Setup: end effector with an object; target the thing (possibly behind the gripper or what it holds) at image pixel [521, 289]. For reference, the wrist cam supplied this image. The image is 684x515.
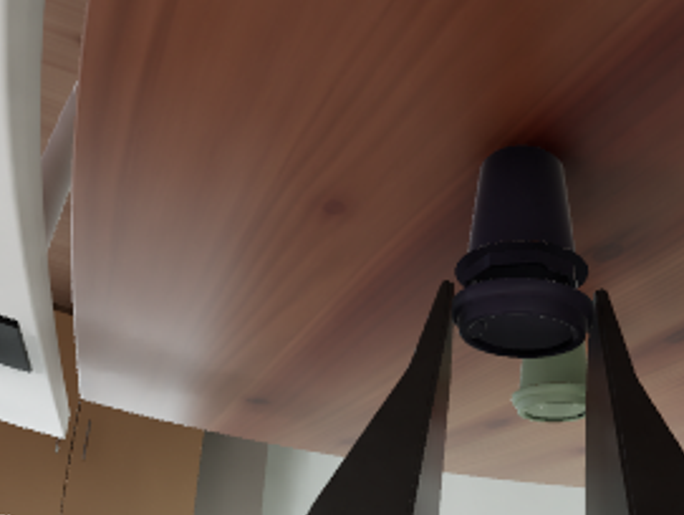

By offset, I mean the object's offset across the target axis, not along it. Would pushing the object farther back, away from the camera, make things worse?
No
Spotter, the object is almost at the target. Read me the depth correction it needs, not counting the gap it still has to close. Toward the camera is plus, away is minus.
-7.1 mm
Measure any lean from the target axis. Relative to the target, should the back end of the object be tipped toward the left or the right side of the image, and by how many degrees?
Toward the right side, 2.1 degrees
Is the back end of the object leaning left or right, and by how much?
Left, 2.1°
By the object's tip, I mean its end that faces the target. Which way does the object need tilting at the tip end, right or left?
Left
